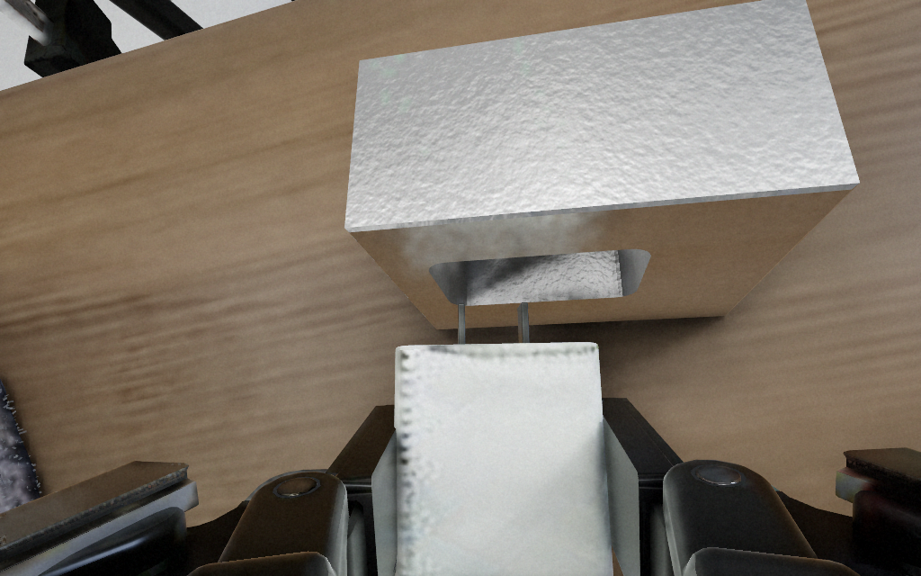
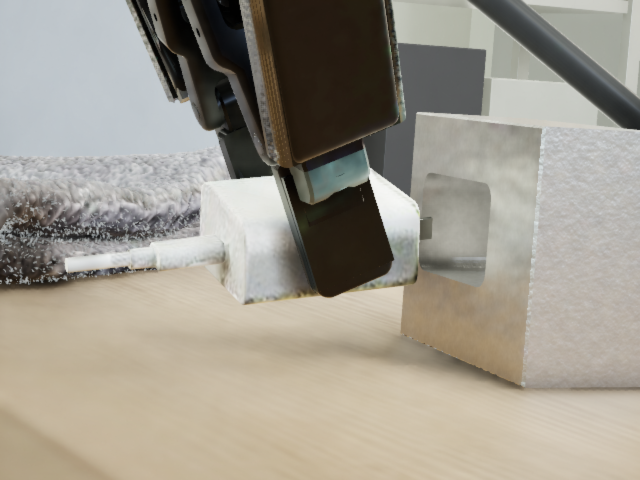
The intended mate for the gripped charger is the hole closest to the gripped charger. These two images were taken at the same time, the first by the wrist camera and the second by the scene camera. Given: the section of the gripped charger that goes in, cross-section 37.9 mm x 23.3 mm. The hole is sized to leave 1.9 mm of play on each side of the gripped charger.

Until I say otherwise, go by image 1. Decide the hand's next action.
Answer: Swing the gripped charger's rear end 8 degrees nearer to the camera, pivoting on its leading end. Turn it 12 degrees anticlockwise, as seen from its rear end. Shift the gripped charger 9.6 mm to the right. Then push it straight in.
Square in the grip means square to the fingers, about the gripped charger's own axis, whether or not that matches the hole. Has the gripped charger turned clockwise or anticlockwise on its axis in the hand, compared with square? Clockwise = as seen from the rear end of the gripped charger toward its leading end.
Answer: Clockwise
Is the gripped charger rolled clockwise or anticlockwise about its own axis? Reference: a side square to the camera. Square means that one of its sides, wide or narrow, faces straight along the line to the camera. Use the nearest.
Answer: Clockwise
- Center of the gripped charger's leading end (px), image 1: x=491, y=305
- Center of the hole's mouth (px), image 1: x=538, y=281
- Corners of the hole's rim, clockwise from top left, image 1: x=423, y=263, x=654, y=247, x=635, y=296, x=452, y=306
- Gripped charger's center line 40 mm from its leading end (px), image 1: x=498, y=513
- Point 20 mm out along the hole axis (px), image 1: x=542, y=378
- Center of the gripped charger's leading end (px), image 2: x=421, y=220
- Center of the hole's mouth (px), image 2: x=453, y=228
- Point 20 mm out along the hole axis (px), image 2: x=383, y=226
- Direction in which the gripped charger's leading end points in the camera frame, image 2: [0.94, -0.10, 0.33]
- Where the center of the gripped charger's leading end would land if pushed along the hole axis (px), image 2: x=438, y=220
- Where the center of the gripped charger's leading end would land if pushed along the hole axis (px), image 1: x=491, y=282
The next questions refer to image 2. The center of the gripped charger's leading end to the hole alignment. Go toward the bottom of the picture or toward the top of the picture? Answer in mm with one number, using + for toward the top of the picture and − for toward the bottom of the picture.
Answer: -1.8
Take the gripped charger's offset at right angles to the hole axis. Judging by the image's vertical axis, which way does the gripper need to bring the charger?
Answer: Down
